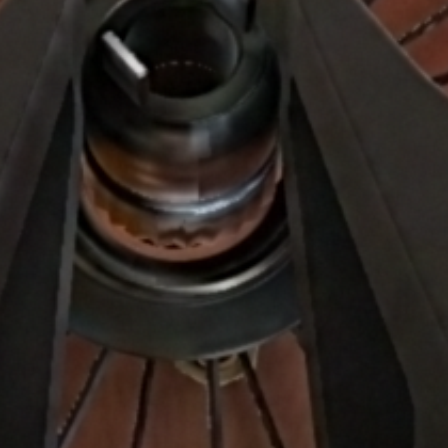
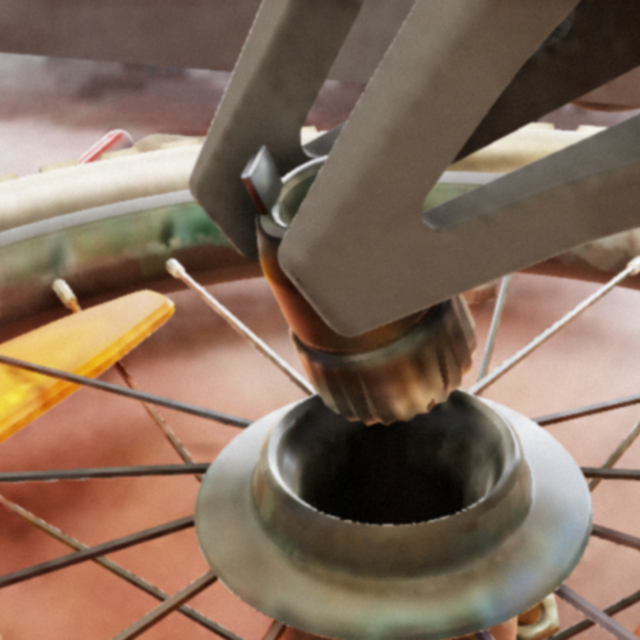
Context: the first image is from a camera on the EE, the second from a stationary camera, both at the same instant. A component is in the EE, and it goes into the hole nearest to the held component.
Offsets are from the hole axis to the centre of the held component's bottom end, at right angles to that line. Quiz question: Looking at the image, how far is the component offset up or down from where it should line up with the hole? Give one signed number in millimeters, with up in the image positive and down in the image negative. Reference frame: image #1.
-2 mm
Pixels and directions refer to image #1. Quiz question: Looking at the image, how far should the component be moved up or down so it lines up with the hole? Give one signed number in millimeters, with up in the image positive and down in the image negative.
+2 mm
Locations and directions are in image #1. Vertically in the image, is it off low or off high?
Low
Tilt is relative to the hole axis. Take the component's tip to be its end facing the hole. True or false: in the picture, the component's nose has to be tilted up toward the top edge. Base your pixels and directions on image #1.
True
